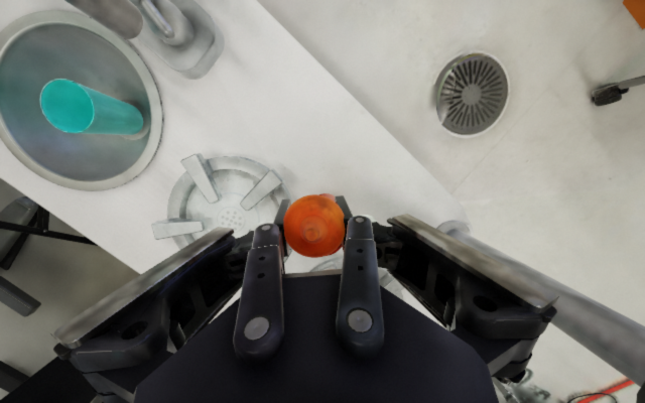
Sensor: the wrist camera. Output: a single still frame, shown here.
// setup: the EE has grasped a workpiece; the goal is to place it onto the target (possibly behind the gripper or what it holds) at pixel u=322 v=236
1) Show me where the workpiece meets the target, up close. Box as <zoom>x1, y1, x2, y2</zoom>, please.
<zoom>260, 160, 410, 310</zoom>
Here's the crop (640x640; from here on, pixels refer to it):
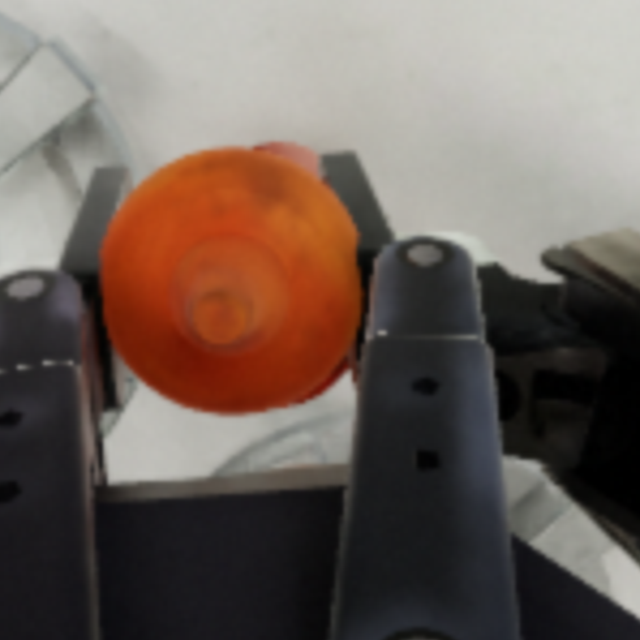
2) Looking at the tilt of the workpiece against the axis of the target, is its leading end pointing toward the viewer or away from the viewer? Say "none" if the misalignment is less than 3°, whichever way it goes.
away
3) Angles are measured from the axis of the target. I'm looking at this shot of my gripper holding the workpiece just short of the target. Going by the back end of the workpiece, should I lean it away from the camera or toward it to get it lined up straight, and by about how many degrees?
Away from the camera, 10°
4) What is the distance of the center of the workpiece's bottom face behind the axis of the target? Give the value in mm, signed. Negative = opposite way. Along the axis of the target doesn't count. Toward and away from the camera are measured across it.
-16.5
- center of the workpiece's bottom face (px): (232, 280)
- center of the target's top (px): (266, 326)
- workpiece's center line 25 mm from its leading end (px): (232, 311)
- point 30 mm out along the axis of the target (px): (272, 405)
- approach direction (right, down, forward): [-0.03, -0.19, 0.98]
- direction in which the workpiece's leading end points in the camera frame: [-0.04, -0.02, 1.00]
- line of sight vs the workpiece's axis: 7°
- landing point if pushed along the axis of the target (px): (233, 230)
